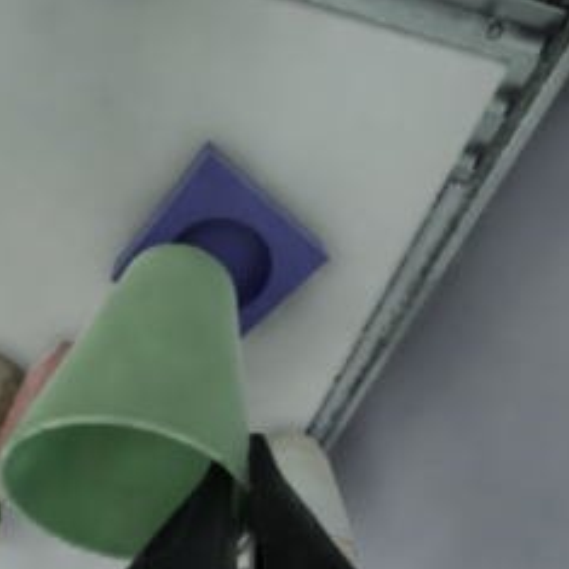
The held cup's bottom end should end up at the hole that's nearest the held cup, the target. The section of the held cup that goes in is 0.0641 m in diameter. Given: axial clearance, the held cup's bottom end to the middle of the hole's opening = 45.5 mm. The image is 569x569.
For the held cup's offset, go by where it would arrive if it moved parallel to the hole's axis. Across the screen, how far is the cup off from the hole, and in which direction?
22.7 mm to the left
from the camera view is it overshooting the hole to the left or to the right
to the left
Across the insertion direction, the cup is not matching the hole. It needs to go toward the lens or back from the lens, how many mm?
Back from the lens, 12.4 mm.
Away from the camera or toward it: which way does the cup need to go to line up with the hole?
away
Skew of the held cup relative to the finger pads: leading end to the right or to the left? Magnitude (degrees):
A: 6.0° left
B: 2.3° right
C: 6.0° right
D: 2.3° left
B
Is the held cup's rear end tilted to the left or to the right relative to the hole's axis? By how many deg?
Left, 7.4°
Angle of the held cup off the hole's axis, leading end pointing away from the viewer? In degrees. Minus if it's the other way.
0.0
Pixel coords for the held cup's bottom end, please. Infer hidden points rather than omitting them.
[179, 294]
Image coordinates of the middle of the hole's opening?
[218, 270]
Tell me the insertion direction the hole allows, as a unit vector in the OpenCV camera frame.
[-0.03, -0.69, 0.72]
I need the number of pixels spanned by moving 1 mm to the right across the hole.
1.6
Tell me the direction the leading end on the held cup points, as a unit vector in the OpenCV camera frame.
[0.10, -0.69, 0.72]
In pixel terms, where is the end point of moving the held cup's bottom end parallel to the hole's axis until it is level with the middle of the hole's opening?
[180, 252]
